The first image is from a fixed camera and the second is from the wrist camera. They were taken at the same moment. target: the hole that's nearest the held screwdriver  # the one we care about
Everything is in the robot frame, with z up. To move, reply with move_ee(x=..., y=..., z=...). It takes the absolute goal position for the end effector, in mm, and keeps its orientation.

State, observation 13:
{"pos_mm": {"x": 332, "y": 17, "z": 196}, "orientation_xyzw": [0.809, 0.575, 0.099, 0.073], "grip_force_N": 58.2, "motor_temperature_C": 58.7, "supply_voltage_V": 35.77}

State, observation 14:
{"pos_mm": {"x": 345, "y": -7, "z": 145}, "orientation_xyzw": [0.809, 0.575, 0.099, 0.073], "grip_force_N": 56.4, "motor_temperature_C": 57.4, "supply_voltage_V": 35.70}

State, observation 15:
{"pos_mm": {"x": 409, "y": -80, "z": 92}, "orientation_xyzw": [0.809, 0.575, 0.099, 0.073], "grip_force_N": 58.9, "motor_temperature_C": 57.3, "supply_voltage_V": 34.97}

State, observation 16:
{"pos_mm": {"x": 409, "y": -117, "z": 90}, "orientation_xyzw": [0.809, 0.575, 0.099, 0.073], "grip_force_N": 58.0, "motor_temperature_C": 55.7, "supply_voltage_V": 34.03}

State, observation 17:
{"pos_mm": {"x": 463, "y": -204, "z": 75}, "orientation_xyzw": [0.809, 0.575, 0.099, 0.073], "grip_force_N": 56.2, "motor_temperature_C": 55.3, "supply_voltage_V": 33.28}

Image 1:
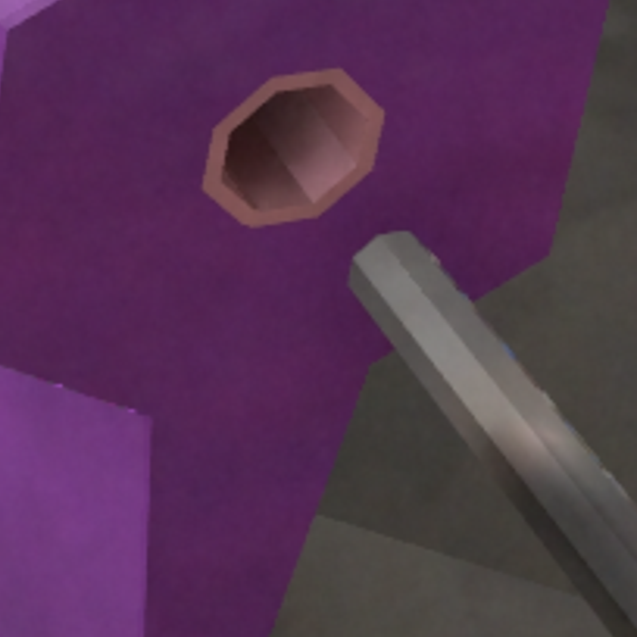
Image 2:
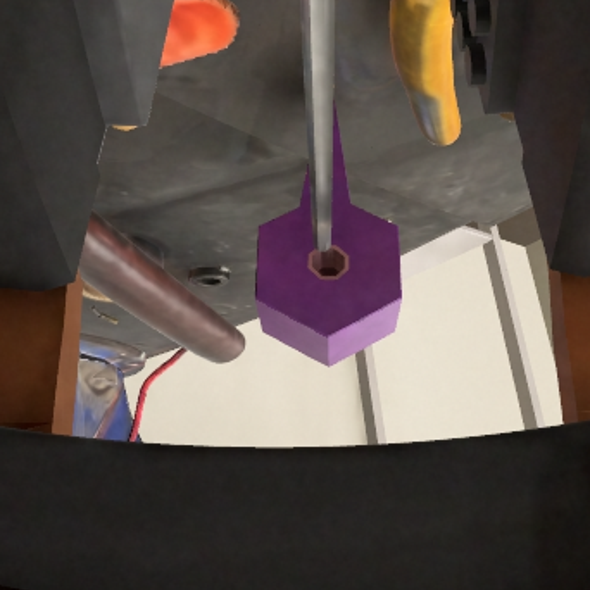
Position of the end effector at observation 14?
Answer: {"x": 345, "y": -7, "z": 145}
